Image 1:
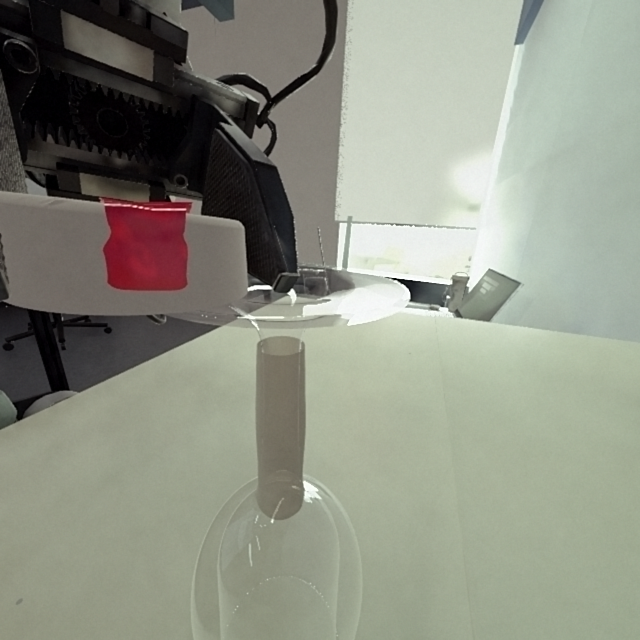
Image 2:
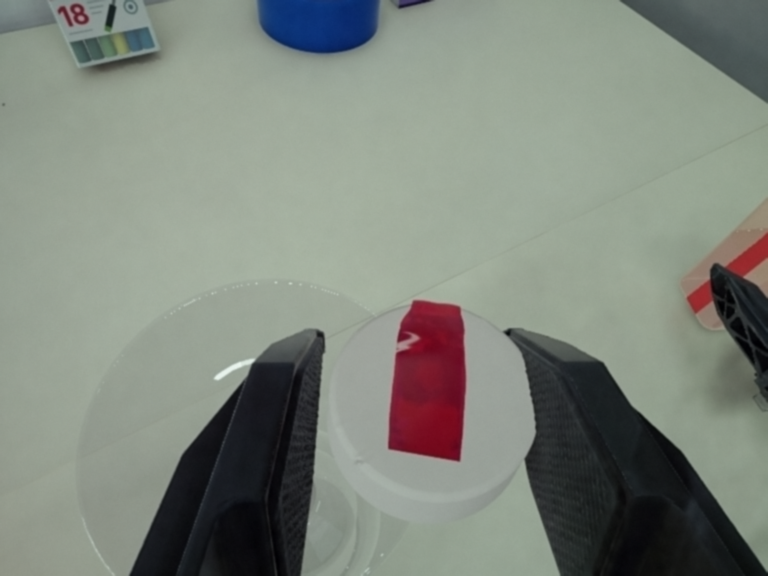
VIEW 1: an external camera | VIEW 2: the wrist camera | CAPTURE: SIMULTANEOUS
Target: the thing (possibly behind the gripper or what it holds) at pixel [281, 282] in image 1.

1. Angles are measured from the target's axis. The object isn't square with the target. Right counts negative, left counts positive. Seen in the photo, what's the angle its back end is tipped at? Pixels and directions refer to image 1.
-4°

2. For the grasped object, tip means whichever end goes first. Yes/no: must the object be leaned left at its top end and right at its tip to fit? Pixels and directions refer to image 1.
yes

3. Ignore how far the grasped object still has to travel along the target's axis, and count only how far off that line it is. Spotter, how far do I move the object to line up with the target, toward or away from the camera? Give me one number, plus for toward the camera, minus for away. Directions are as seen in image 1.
-12.6 mm

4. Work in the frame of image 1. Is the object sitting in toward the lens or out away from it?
in
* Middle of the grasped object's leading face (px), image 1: [145, 286]
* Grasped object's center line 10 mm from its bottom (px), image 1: [141, 235]
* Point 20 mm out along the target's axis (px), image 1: [281, 206]
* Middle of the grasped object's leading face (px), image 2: [426, 416]
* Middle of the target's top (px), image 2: [263, 421]
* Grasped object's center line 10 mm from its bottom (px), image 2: [431, 398]
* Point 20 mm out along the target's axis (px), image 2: [250, 384]
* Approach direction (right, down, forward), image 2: [-0.09, 0.54, 0.84]
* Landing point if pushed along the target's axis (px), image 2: [424, 420]
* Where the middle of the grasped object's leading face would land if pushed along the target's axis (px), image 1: [147, 297]
